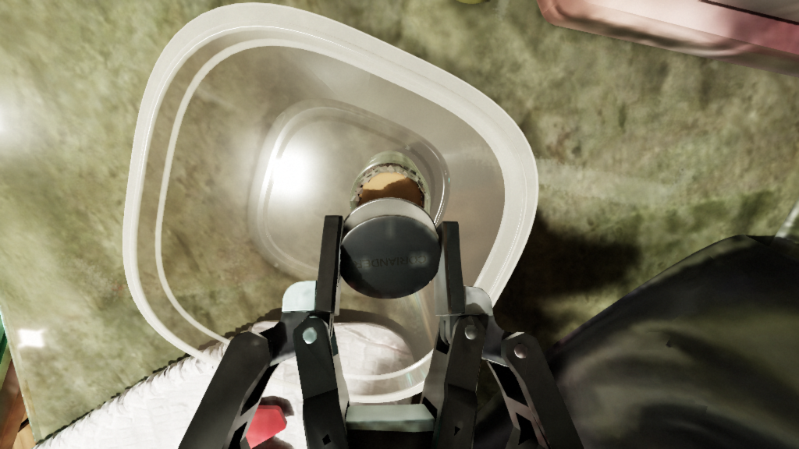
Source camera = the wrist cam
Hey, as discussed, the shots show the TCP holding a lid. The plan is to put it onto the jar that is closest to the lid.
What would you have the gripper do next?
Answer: Tilt the lid's back end 2.8° to the left and 12.5° toward the viewer, pivoting on its leading end. Shift the lid 1 mm to the right and 13 mm toward the viewer. Then slide it straight on.

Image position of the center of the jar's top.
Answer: (390, 209)

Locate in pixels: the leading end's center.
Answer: (388, 241)

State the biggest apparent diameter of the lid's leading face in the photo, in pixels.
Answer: 99

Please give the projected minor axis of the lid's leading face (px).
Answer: 83

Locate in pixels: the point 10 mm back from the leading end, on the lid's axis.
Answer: (389, 254)

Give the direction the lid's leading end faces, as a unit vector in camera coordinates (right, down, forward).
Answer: [-0.08, -0.51, 0.86]

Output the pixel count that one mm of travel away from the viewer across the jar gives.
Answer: 2.1

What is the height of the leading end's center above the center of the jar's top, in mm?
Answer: 8

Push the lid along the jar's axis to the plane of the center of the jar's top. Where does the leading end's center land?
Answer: (388, 235)

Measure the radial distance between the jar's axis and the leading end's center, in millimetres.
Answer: 13
